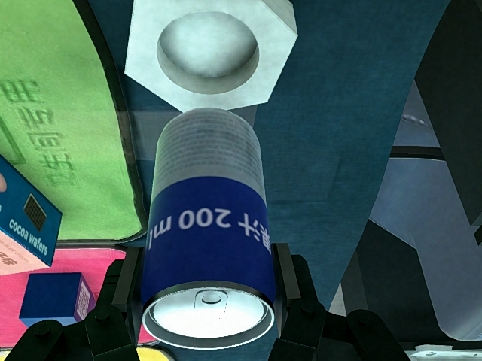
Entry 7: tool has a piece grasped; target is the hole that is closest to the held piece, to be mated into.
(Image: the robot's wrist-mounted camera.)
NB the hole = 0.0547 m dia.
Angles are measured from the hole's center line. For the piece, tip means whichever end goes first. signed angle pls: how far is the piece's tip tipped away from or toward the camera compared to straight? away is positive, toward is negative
+6°
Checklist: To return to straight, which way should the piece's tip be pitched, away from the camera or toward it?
The tip should be pitched 6° toward the camera.
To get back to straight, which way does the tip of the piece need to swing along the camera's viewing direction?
Toward the camera
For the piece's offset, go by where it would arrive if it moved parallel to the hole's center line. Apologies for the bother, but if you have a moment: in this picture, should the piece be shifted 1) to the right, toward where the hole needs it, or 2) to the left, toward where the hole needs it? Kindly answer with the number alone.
2
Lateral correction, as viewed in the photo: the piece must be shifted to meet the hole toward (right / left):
Left
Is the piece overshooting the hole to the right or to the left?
right
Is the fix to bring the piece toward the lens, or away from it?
Toward the lens, 29.1 mm.
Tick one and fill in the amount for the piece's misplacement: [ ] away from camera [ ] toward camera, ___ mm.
Away from camera, 29.1 mm
